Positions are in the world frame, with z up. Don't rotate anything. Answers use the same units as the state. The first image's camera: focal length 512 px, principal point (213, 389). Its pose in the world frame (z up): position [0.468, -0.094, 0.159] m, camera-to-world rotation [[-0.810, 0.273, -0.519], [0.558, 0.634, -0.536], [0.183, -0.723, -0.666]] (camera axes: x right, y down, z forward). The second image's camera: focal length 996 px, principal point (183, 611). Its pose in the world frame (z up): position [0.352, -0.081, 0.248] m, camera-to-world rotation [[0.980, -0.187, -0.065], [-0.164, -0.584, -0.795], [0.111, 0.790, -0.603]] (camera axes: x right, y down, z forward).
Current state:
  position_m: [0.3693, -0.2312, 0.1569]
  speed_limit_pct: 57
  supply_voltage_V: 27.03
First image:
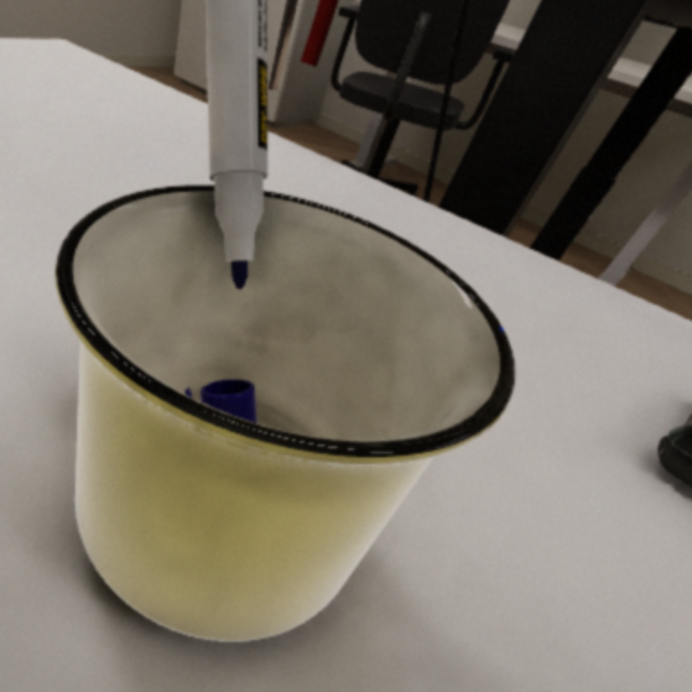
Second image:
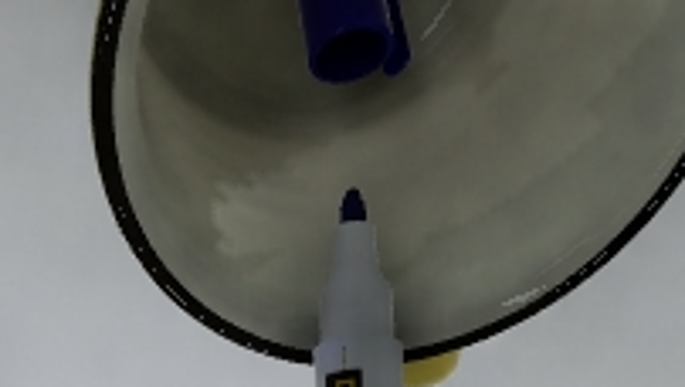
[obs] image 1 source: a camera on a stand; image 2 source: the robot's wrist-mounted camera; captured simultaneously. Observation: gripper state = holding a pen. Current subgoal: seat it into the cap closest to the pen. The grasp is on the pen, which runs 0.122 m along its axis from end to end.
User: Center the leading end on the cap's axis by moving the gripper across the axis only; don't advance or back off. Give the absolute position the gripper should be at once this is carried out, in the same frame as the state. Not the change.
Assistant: [0.3741, -0.2339, 0.1556]
